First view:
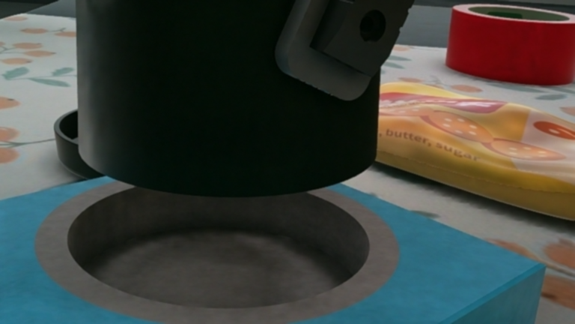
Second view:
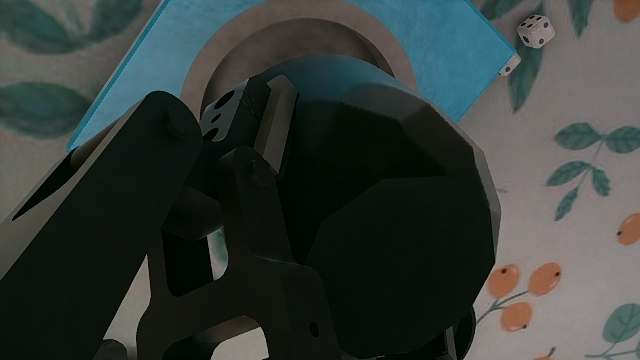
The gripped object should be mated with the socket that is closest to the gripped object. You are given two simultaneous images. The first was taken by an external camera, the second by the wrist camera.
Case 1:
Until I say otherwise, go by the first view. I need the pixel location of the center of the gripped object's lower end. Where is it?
[230, 141]
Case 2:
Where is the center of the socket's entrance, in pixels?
[221, 231]
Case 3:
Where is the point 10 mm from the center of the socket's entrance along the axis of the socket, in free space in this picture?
[223, 195]
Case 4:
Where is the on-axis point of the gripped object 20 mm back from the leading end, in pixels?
[231, 65]
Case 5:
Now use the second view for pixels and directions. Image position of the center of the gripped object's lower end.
[320, 166]
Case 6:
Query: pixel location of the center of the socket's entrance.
[304, 125]
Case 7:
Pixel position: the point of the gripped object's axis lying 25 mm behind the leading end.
[343, 196]
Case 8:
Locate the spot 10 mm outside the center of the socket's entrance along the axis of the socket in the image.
[311, 133]
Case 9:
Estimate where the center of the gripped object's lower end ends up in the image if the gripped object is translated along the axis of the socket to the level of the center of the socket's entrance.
[305, 144]
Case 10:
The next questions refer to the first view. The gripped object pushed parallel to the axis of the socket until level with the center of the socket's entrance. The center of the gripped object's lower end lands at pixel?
[226, 219]
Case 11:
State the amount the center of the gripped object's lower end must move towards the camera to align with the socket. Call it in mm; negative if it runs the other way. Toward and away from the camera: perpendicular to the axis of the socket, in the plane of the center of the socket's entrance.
7.7
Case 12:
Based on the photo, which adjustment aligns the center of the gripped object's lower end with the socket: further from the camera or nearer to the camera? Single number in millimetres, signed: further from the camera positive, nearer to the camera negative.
-7.7
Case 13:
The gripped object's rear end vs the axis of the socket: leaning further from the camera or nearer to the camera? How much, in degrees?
0°
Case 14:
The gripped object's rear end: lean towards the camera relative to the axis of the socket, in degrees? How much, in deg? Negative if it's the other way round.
0
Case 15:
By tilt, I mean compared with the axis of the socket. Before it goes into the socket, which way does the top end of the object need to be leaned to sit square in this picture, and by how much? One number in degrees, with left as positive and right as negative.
-2°
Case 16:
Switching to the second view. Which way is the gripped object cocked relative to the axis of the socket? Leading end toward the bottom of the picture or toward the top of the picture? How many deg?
1° down
